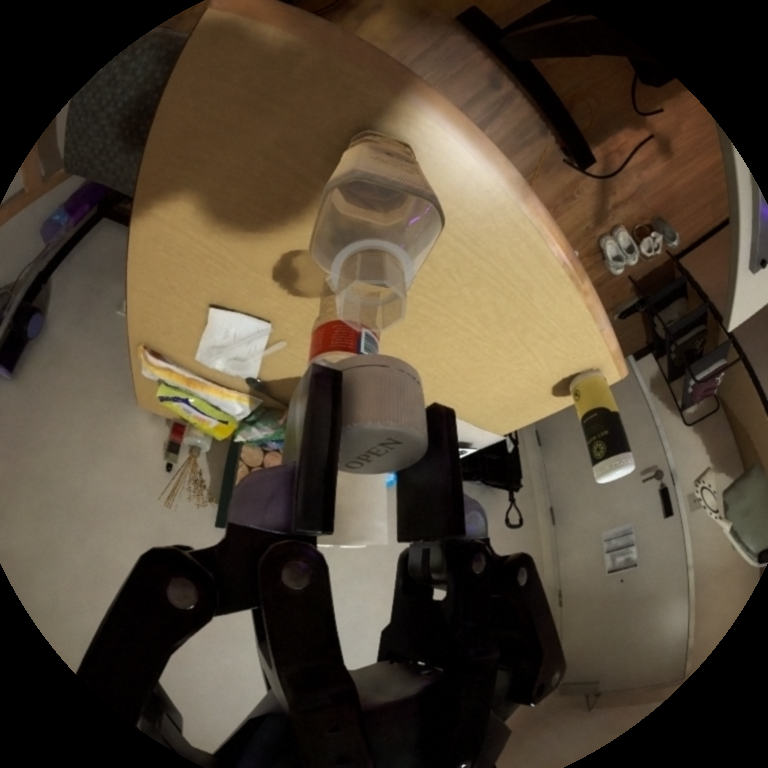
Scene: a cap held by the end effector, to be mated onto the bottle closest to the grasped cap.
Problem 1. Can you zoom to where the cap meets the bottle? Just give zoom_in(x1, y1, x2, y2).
zoom_in(180, 220, 470, 510)
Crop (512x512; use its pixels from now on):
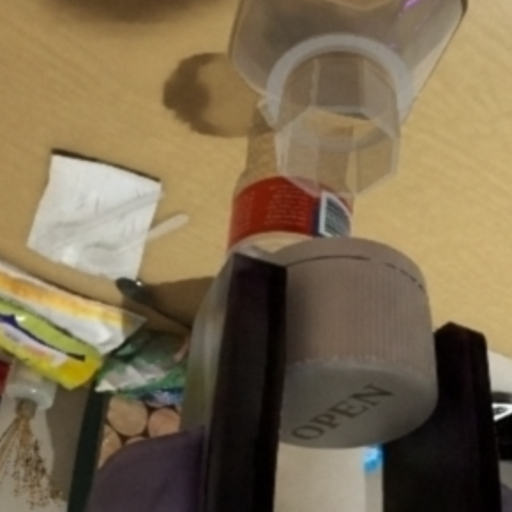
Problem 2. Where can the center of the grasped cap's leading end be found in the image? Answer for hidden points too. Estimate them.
[335, 300]
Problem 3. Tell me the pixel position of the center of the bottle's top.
[338, 155]
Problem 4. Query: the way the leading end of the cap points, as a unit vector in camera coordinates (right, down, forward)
[-0.06, -0.78, 0.63]
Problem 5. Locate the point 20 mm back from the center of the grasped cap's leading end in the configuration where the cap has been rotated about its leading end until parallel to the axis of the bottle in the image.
[332, 413]
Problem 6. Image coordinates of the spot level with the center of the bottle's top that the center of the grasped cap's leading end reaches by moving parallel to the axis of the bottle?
[338, 176]
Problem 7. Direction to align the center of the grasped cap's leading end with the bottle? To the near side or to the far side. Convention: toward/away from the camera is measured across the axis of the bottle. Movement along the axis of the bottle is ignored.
near side
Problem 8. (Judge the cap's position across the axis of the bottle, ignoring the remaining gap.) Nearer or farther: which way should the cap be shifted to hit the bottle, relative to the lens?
Nearer
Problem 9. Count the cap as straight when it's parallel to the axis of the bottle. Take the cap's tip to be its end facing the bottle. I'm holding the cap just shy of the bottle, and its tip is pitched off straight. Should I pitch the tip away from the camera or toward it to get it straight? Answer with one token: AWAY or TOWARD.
TOWARD
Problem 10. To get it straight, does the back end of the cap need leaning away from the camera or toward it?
Away from the camera
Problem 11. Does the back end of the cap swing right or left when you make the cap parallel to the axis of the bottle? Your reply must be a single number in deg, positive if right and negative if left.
-2
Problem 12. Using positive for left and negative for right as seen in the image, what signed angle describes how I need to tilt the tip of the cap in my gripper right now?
-2°
